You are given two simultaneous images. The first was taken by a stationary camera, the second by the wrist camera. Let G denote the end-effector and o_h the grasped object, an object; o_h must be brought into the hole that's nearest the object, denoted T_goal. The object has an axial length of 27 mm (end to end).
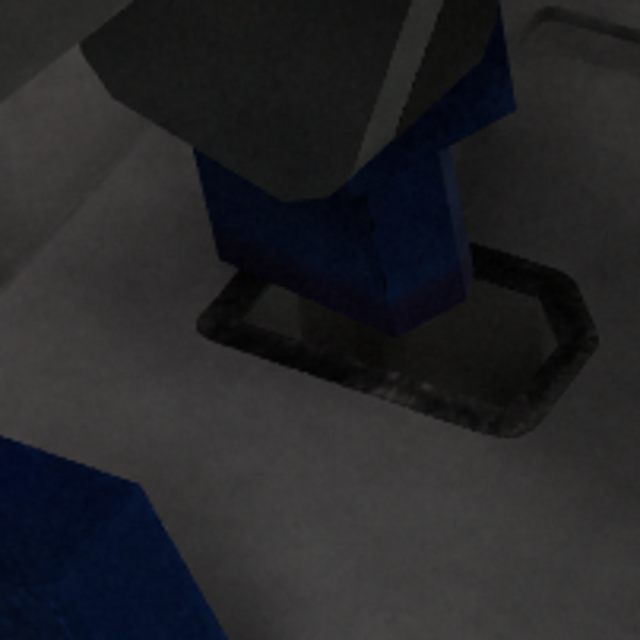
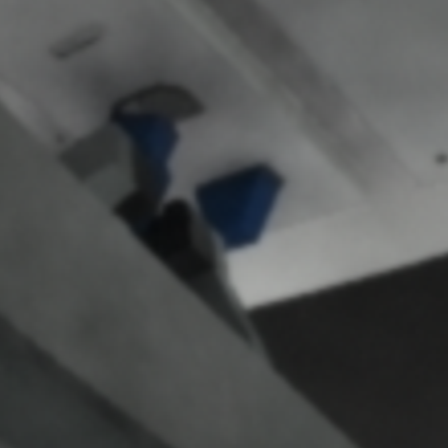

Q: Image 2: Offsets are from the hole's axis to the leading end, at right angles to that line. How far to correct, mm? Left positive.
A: -2.1 mm
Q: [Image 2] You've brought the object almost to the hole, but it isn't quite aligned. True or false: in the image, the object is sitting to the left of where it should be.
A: True
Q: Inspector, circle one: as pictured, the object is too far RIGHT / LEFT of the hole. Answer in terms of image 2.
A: Left
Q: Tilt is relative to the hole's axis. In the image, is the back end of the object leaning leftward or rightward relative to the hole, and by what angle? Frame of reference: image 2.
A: Leftward, 14°
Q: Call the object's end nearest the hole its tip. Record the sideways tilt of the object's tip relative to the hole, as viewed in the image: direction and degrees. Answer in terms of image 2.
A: Right, 14°
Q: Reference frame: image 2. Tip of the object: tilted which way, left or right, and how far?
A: 14° to the right
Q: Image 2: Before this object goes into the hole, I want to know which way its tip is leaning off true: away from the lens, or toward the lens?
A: Toward the lens
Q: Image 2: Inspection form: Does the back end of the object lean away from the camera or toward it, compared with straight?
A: The back end leans 2° away from the camera.
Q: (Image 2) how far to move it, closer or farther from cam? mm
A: closer, 2.6 mm
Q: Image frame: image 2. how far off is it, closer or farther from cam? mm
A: farther, 2.6 mm
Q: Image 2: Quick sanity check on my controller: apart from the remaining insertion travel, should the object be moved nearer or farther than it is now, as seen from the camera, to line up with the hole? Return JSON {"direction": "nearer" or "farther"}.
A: {"direction": "nearer"}
